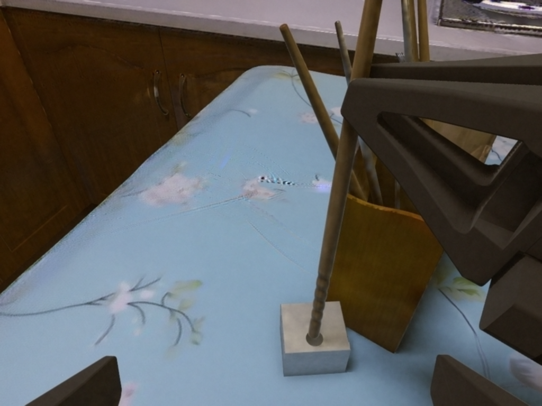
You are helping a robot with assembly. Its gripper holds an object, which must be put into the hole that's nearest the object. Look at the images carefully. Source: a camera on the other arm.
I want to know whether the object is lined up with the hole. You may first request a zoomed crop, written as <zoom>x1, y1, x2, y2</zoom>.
<zoom>270, 280, 370, 380</zoom>
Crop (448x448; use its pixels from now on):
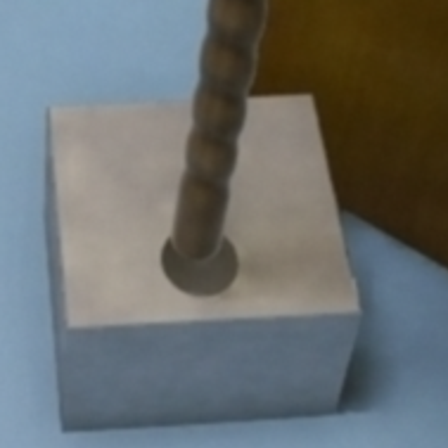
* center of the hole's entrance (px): (199, 260)
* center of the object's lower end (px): (195, 240)
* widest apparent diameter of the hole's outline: 79 px
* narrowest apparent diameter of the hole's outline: 70 px
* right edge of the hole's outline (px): (238, 268)
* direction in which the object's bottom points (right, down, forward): [-0.02, 0.74, 0.67]
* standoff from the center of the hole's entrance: 12.2 mm
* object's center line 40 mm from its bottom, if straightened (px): (216, 86)
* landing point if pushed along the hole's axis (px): (189, 280)
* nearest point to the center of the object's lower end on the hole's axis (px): (205, 219)
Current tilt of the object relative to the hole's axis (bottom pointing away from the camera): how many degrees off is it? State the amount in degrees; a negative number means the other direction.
0
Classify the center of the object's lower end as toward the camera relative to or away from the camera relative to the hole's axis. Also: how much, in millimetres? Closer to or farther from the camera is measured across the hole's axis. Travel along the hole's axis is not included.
toward, 3.8 mm
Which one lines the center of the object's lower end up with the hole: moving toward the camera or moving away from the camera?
away
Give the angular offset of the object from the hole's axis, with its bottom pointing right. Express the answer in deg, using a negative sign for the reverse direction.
-1
